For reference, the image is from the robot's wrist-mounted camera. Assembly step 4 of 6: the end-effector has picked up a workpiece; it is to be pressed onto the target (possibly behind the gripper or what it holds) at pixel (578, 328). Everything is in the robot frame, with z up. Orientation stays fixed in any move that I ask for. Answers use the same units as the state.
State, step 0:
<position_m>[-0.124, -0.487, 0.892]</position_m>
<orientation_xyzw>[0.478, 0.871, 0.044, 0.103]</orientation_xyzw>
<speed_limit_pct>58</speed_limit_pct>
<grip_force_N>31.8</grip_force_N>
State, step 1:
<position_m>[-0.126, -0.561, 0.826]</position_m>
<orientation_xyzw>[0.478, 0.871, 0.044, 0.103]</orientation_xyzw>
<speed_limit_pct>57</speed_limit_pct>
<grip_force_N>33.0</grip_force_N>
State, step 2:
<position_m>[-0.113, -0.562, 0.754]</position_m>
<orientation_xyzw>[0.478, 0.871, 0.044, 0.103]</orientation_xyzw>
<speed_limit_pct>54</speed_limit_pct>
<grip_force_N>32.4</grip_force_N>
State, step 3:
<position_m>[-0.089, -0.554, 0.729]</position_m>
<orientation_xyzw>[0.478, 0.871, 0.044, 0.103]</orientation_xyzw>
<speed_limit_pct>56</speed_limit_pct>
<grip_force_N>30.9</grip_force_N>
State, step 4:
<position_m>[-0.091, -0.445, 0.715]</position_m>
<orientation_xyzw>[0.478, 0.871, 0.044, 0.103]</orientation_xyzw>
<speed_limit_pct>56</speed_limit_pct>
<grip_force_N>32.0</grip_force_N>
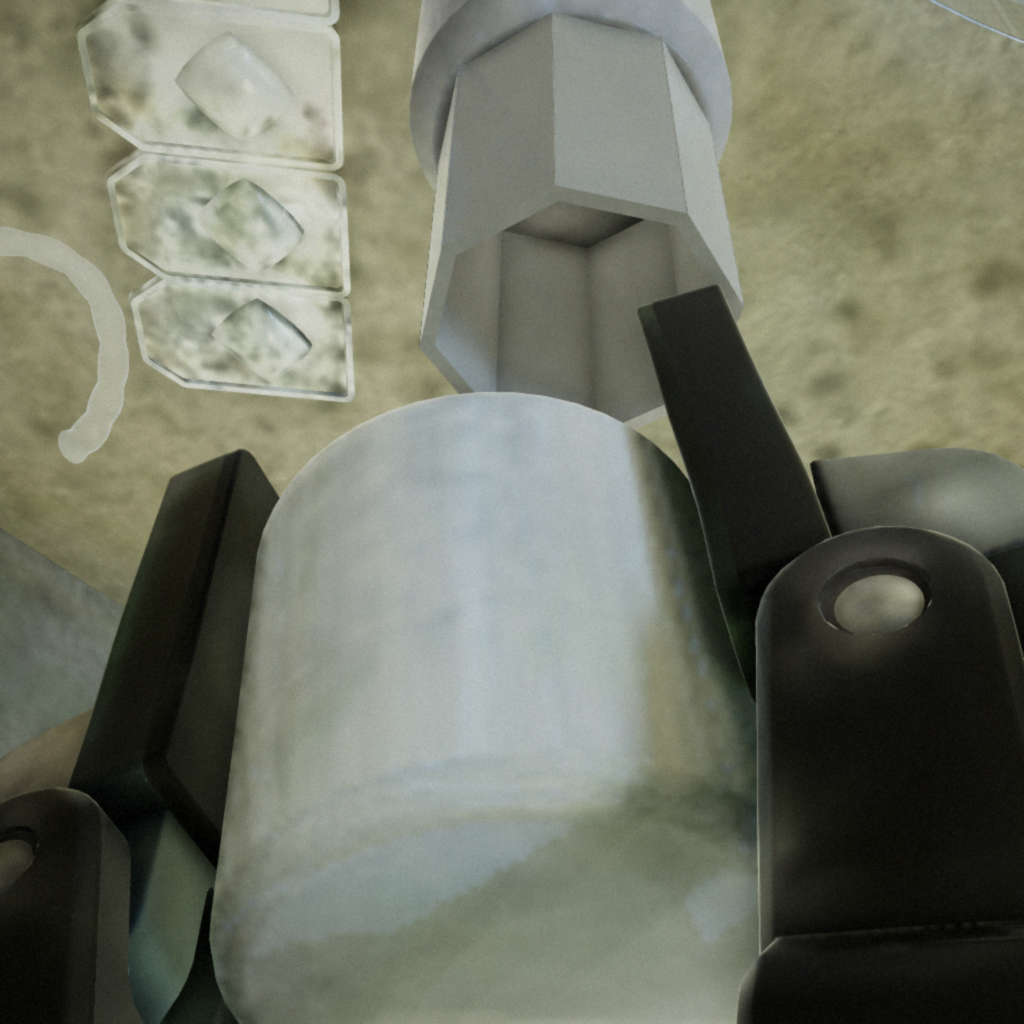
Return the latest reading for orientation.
[0.478, 0.871, 0.044, 0.103]
